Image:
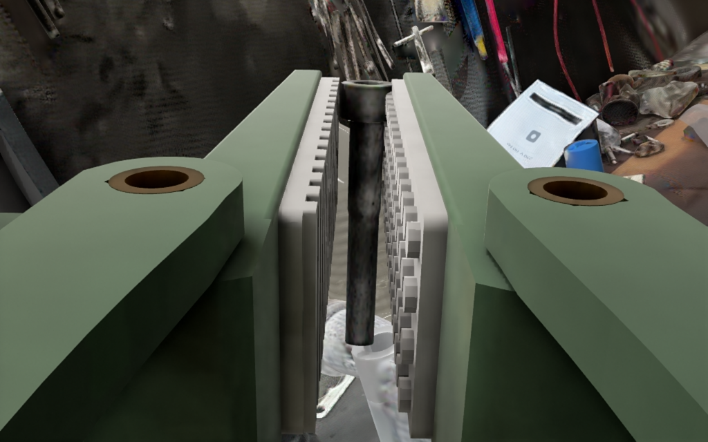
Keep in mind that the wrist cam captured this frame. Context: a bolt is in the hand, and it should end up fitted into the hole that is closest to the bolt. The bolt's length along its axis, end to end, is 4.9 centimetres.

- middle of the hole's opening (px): x=379, y=341
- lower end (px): x=359, y=343
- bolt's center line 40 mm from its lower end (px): x=366, y=136
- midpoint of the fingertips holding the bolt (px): x=360, y=144
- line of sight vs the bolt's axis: 59.9°
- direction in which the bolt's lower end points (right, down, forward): [-0.03, 0.94, 0.35]
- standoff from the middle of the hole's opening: 2.3 mm
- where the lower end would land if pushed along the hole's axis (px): x=362, y=353
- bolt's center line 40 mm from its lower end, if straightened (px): x=291, y=146

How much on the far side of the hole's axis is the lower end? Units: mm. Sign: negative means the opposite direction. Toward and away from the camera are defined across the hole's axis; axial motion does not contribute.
-2.2

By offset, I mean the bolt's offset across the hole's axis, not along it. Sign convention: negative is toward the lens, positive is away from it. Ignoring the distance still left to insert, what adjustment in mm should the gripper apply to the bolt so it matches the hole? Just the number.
2.2

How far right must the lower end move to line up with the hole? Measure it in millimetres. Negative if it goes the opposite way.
+3.8

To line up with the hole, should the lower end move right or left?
right

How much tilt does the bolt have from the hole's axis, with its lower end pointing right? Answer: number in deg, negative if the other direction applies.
-18.3

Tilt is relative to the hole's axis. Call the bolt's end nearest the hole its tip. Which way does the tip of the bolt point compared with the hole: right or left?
Left
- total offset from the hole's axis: 4.4 mm
